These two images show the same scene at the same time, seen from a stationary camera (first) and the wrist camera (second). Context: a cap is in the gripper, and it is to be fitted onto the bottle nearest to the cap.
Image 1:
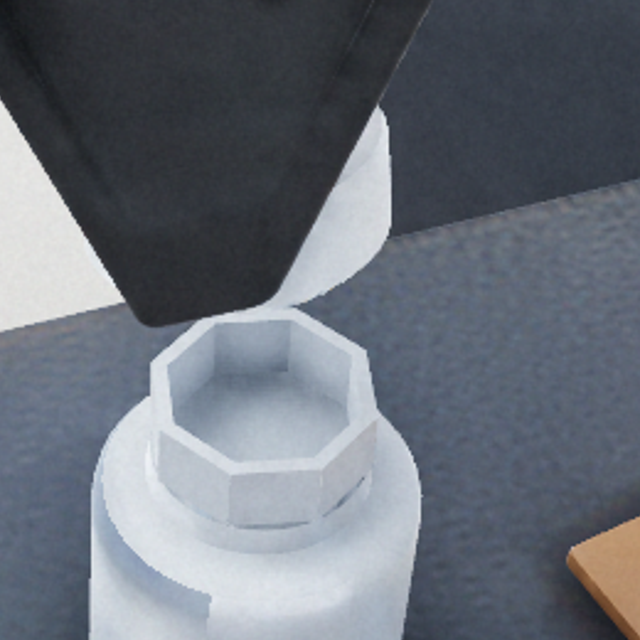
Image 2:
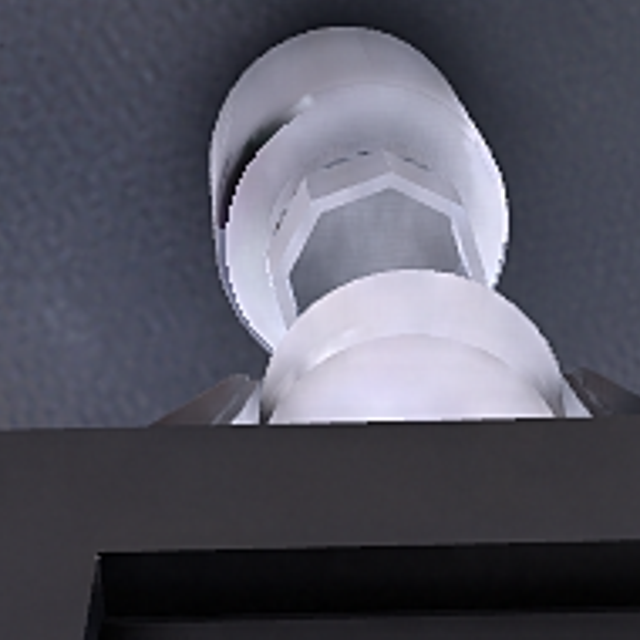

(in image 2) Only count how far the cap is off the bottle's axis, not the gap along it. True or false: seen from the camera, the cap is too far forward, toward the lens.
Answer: False
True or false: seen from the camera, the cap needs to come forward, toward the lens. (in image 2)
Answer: True
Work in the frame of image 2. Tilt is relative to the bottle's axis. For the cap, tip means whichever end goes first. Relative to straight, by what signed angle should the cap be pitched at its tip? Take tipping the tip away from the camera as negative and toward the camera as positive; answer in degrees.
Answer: -5°
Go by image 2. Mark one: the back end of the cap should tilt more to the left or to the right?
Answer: right
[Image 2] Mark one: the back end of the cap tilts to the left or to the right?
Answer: left
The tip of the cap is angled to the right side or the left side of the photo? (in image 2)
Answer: It is angled to the right side.
